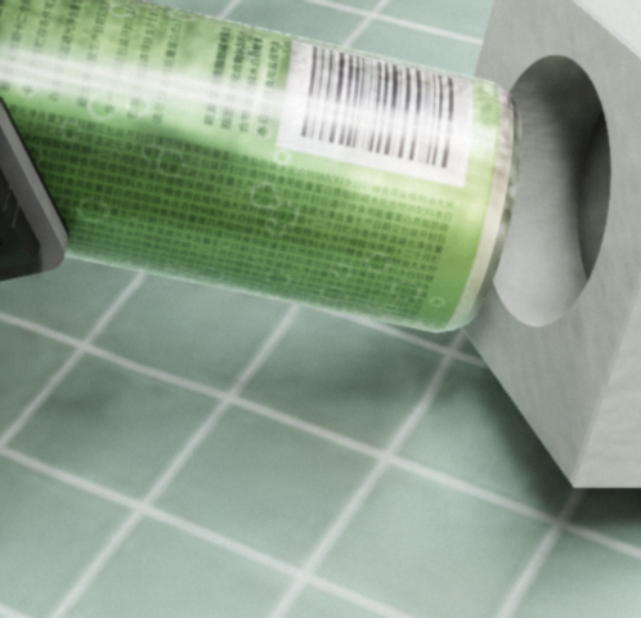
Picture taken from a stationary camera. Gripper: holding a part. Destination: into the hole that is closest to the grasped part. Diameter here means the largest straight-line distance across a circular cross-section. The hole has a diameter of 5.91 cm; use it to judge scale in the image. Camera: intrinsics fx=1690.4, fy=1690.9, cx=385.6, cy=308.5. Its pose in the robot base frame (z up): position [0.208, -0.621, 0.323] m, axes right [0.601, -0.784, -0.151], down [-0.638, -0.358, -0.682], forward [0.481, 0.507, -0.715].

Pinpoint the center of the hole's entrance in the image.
(541, 191)

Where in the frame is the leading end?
(487, 212)

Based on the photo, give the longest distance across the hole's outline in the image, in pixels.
272

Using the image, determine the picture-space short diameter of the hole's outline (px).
127

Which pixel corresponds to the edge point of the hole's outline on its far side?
(482, 187)

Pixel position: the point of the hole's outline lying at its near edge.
(609, 195)

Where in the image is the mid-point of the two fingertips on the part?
(45, 169)

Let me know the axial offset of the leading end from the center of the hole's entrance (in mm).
8

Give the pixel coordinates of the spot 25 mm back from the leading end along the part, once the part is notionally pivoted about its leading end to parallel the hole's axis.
(383, 205)

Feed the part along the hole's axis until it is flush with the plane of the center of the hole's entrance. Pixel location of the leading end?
(521, 214)

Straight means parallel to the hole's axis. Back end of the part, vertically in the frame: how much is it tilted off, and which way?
7.9°, up

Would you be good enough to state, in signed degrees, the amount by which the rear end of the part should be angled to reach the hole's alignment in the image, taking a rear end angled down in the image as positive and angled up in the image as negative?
+7.9°

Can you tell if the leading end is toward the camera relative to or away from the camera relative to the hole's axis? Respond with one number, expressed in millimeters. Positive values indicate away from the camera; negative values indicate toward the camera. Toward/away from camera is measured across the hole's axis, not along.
9

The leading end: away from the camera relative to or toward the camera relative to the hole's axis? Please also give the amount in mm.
9 mm away

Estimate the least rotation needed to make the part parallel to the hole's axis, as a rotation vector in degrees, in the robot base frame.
[7, -3, 14]

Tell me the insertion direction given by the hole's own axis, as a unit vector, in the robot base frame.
[0.71, -0.54, -0.44]

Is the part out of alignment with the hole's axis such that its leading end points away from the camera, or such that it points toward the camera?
toward

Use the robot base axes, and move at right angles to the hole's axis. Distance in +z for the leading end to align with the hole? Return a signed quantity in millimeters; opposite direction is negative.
9

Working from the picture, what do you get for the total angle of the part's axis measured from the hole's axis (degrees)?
16.2
